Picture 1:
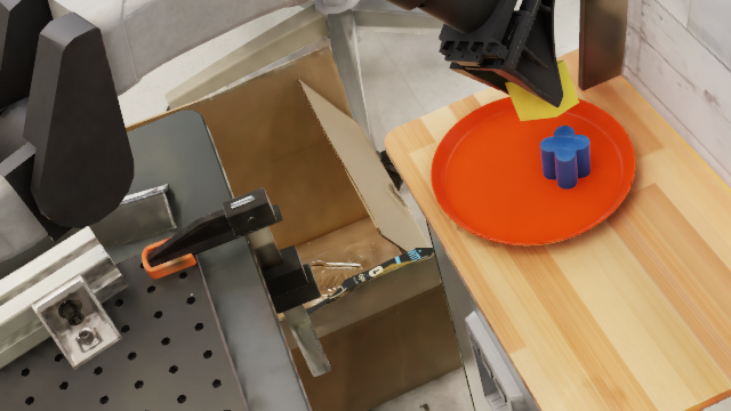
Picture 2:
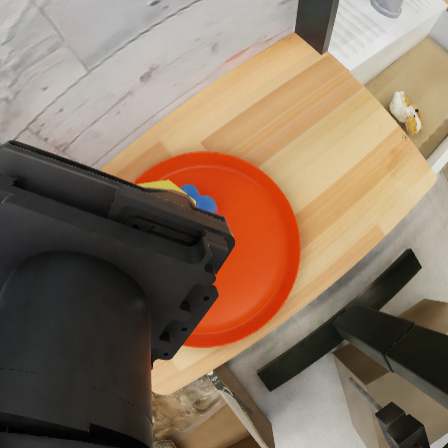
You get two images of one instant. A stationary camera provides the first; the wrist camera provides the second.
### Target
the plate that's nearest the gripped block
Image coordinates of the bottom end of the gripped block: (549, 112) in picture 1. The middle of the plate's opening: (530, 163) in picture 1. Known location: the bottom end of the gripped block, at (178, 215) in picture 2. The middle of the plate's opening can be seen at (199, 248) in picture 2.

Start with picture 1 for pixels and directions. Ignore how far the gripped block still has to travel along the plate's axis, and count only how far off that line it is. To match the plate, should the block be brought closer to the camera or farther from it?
Closer

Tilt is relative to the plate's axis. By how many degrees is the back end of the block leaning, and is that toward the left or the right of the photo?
14°, toward the left.

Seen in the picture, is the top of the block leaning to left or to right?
left

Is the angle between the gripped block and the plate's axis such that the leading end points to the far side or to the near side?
near side
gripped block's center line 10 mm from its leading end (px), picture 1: (545, 101)
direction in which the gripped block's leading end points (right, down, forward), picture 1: [0.40, 0.84, 0.37]
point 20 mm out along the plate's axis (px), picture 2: (196, 246)
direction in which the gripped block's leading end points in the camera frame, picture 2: [0.52, -0.21, 0.83]
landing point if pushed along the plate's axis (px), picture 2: (192, 226)
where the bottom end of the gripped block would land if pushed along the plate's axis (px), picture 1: (553, 159)

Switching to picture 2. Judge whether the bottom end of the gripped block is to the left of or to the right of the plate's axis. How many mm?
7 mm left
